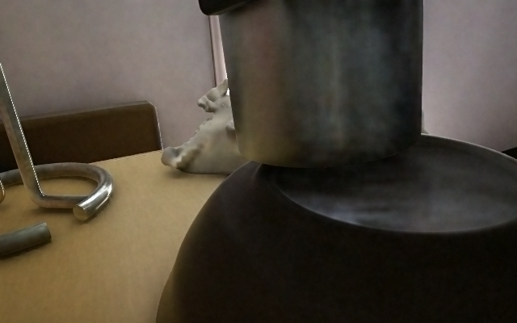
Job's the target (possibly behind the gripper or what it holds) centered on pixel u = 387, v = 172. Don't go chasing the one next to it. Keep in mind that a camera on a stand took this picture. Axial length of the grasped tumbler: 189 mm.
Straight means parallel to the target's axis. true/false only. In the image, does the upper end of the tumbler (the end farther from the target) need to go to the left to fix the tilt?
false
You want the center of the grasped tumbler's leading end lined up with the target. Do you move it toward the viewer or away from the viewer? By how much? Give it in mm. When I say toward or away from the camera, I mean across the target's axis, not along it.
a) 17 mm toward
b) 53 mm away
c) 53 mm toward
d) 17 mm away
a
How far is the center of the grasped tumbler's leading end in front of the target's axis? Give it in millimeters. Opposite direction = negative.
-17
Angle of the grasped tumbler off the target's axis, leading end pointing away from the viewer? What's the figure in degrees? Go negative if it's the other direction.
-0.6
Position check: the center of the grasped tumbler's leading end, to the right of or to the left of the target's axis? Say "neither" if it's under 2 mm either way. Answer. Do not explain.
Left
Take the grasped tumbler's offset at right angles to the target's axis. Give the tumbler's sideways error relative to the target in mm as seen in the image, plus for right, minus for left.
-27 mm
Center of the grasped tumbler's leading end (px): [324, 135]
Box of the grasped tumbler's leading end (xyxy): [237, 114, 420, 168]
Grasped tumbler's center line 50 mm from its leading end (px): [316, 19]
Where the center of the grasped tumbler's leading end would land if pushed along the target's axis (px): [323, 155]
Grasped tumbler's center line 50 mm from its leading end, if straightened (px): [326, 18]
